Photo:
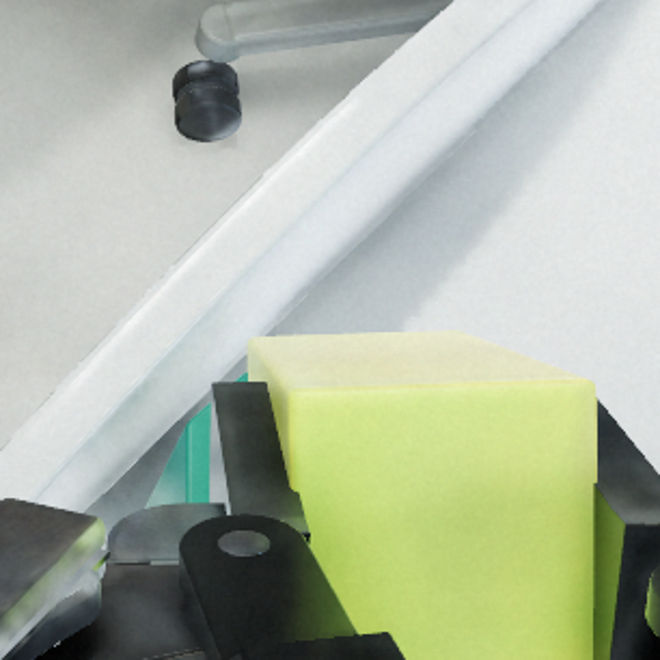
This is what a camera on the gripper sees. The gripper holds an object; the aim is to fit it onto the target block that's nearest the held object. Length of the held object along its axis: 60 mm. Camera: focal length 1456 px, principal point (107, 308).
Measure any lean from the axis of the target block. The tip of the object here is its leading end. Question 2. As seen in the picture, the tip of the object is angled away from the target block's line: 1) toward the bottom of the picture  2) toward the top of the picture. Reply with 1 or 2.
2
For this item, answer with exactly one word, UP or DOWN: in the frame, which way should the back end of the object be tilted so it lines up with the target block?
UP
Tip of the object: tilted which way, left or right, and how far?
9° to the right
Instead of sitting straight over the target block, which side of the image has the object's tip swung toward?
Right
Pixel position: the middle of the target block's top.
(313, 479)
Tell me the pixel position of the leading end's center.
(356, 437)
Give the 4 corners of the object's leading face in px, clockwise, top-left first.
(246, 336), (462, 329), (466, 537), (252, 543)
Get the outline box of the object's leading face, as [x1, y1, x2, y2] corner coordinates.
[246, 329, 466, 543]
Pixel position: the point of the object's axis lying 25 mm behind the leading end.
(386, 468)
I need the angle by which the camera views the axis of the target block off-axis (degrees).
28 degrees
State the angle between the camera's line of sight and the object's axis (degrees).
12 degrees
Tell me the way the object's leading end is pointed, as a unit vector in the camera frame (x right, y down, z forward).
[0.03, -0.07, 1.00]
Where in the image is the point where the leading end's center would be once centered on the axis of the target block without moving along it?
(345, 436)
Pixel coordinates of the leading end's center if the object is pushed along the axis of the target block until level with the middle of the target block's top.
(324, 479)
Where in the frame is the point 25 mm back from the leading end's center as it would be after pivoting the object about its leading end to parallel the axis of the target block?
(418, 356)
